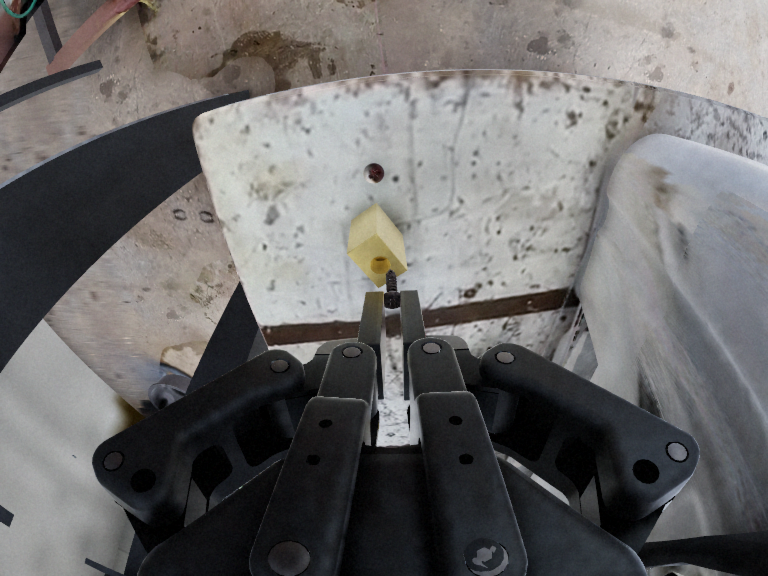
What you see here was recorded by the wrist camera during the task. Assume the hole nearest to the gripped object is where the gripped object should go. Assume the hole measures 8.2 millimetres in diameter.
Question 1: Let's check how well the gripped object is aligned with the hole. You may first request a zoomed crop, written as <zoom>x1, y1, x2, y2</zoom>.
<zoom>340, 240, 440, 340</zoom>
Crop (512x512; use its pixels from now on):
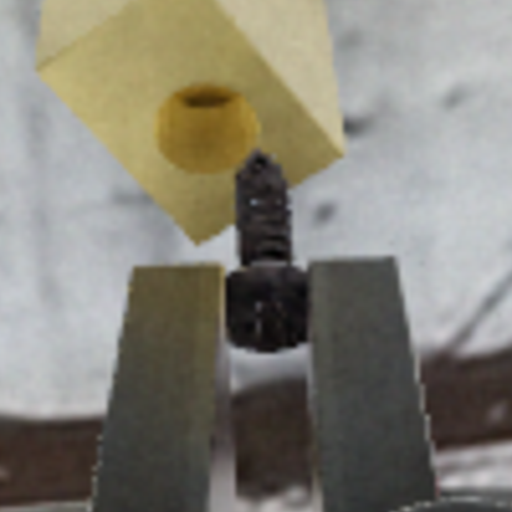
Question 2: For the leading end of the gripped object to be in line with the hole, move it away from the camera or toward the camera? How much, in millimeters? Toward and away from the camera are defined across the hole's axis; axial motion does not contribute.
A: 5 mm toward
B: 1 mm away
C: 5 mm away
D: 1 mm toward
D
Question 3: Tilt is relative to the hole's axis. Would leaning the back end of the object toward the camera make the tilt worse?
No
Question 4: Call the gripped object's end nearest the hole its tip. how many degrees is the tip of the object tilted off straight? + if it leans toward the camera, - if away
+17°
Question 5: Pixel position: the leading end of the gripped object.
x=257, y=153
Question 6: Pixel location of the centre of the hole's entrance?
x=205, y=129
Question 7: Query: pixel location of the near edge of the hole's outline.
x=203, y=83
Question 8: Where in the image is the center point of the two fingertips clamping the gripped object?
x=271, y=380
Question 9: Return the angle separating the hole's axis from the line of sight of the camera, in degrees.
32°
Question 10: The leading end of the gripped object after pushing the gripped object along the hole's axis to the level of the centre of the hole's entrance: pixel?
x=257, y=143
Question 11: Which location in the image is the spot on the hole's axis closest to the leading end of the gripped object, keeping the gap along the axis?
x=206, y=139
